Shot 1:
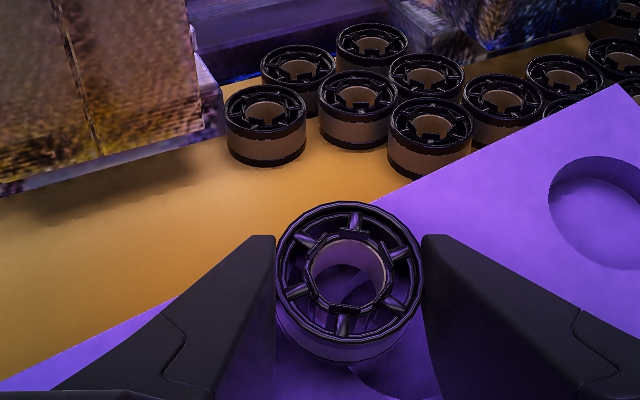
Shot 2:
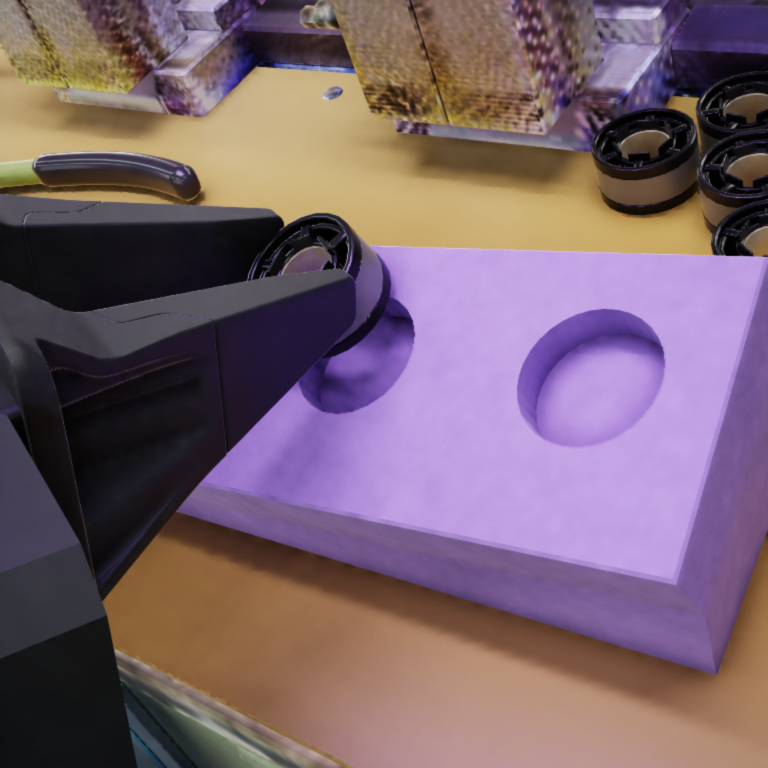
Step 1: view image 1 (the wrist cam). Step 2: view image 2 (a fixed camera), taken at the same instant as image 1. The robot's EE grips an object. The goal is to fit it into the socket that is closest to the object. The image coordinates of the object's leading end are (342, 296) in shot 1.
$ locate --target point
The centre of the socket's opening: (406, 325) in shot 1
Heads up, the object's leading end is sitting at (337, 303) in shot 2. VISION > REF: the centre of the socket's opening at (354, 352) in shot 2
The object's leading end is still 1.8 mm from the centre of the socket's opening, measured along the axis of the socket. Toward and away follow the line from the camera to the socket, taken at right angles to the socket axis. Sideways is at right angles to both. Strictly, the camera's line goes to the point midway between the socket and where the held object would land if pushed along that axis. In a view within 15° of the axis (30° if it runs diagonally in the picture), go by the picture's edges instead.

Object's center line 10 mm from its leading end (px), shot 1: (347, 277)
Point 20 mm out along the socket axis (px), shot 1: (428, 284)
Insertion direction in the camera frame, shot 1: [-0.06, 0.49, 0.87]
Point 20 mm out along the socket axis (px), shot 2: (299, 300)
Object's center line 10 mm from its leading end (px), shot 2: (309, 277)
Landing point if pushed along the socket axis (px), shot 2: (341, 307)
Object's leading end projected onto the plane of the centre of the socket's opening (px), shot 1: (342, 300)
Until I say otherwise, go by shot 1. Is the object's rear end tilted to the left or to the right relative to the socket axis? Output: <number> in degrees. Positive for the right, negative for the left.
0
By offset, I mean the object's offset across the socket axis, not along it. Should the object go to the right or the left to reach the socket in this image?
The right
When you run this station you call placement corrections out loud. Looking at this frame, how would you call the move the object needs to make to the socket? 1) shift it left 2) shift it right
2
